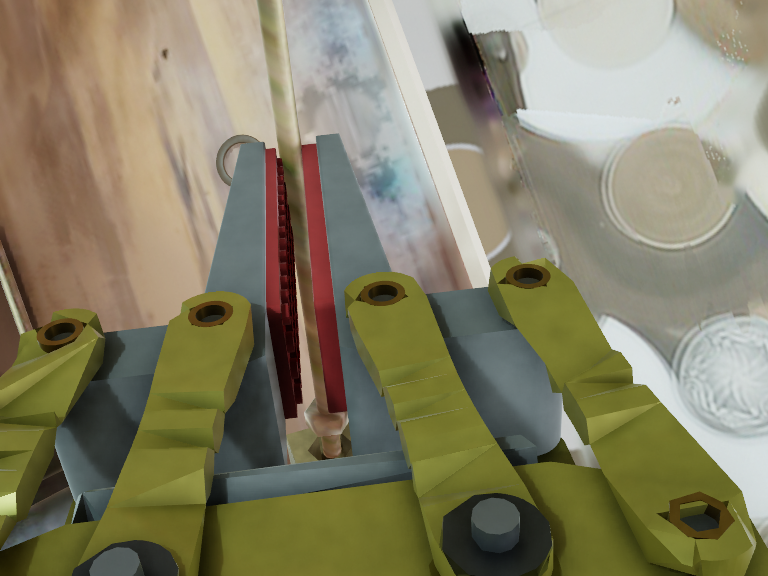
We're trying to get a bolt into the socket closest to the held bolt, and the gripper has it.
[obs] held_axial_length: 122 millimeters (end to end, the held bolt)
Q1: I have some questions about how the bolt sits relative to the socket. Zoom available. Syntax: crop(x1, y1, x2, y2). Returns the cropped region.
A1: crop(250, 310, 500, 560)
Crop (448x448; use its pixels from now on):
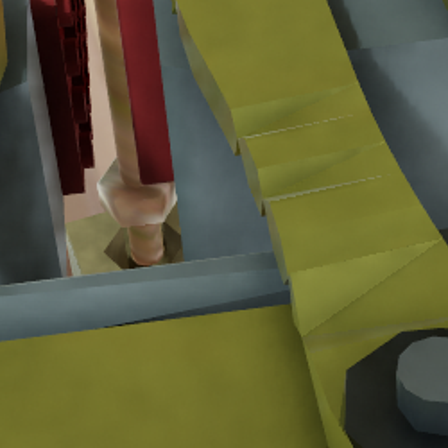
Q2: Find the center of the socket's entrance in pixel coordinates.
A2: x=144, y=245
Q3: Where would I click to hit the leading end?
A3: x=147, y=253
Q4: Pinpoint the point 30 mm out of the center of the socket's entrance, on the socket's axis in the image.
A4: x=116, y=70
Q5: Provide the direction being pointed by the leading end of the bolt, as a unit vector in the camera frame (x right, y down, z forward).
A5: [0.06, 0.80, 0.60]
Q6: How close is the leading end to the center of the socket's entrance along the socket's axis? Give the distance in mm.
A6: 1 mm
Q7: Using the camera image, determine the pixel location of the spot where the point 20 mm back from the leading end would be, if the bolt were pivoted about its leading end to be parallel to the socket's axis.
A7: x=129, y=138
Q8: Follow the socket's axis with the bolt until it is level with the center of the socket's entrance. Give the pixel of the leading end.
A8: x=149, y=261
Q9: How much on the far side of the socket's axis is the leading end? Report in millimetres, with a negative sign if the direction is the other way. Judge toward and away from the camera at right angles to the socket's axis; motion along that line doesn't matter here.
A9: -3
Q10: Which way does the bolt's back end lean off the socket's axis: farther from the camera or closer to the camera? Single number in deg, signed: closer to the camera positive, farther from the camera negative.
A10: 6
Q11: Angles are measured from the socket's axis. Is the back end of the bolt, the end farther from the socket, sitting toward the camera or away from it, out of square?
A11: Toward the camera
